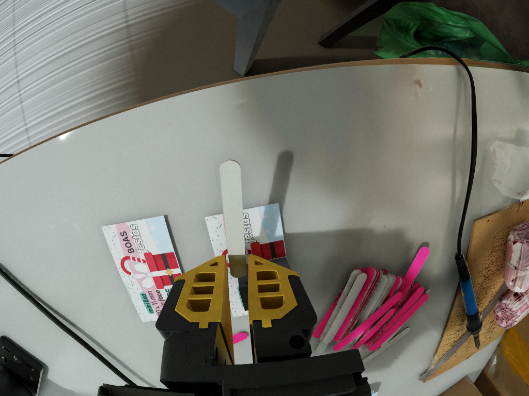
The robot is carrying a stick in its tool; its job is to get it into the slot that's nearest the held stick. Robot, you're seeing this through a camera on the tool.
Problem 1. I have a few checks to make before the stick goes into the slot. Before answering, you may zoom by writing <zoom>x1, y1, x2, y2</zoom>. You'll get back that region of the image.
<zoom>180, 210, 280, 310</zoom>
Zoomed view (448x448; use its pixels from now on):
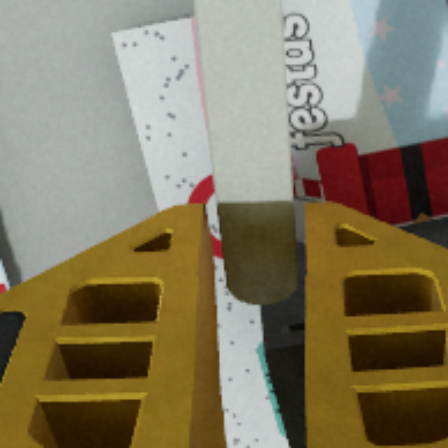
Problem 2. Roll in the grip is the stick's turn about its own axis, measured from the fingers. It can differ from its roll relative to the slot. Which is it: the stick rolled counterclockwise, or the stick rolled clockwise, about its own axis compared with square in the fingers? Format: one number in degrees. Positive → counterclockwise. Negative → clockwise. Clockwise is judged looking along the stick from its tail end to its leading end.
2
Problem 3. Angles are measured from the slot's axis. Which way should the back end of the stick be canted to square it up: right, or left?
It should be canted left.
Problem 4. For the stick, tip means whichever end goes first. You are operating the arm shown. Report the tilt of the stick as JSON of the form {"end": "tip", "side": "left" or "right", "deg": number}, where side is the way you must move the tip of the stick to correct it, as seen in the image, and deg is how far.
{"end": "tip", "side": "right", "deg": 6}
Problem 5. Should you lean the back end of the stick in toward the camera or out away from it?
away
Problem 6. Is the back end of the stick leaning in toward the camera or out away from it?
toward
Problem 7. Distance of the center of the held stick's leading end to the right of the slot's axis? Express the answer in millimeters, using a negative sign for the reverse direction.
-7.9
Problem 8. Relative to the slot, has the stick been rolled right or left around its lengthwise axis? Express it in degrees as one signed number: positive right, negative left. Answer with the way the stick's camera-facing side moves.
-2
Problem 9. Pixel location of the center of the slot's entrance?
(325, 321)
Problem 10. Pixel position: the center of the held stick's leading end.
(264, 302)
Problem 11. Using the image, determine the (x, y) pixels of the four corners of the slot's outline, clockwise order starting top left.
(288, 325), (361, 310), (363, 317), (289, 332)
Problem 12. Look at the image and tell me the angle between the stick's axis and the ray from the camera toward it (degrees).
40
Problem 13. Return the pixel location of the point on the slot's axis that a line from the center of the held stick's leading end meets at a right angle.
(318, 291)
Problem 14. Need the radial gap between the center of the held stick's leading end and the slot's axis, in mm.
7.9
